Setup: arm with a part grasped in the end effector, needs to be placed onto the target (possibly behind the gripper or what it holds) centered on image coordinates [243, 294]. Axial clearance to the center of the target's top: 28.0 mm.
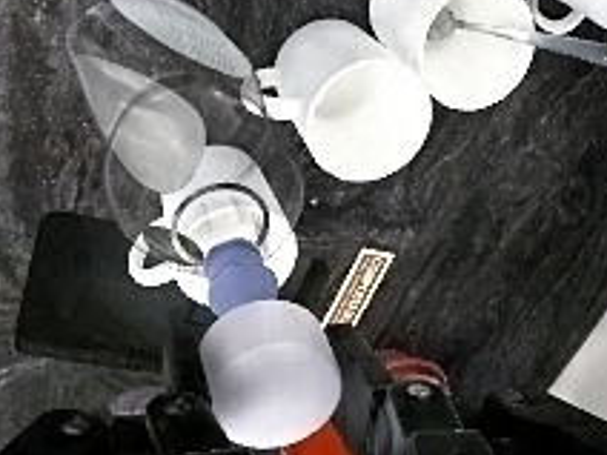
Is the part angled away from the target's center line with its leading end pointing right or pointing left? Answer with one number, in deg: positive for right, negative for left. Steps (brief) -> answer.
Leading end at (262, 354)
10 mm back along its center line: (270, 379)
If it were straight, that would be at (271, 383)
The difference has a component of 0.1 px left
At about 4.3 px/mm, that's 0.1 / 4.3 = 0.0 mm
Its rear end leans asin(0.0 / 10) = 0° that way
=> 0

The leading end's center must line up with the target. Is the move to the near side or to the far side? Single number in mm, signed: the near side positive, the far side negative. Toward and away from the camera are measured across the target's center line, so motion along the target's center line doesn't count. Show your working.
Leading end at (262, 354), target at (243, 294)
Gap along the axis ≈ 28.0 mm
Pushed straight on, it lands at (239, 283)
Its miss has a component of 10.9 px to the near side
Scale that way ≈ 2.74 px/mm
Offset = 10.9 / 2.74 = 4.0 mm
=> -4.0
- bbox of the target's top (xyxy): [207, 264, 279, 321]
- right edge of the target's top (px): (279, 282)
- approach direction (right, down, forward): [-0.12, -0.55, 0.82]
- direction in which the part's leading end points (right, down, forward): [-0.08, -0.46, 0.89]
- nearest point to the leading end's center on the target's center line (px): (266, 364)
